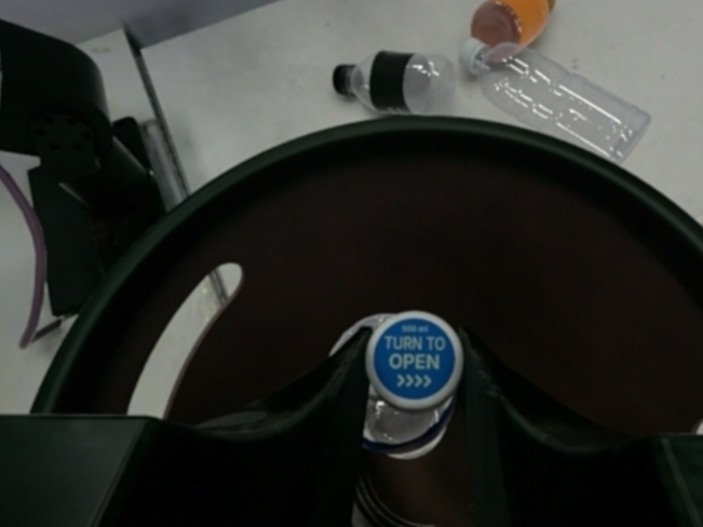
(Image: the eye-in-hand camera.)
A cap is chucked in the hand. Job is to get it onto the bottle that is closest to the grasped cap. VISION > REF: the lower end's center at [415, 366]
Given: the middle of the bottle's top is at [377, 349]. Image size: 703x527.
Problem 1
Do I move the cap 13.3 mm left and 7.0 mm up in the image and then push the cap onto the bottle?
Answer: No. Swing the cap's upper end 3.3° up in the image, pivoting on its lower end. Then make that move, and push it straight on.
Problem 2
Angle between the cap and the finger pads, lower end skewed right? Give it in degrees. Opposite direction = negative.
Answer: 0.5
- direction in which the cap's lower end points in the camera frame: [0.03, 0.36, 0.93]
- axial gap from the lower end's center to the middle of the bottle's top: 4.6 mm
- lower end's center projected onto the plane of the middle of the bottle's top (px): [415, 369]
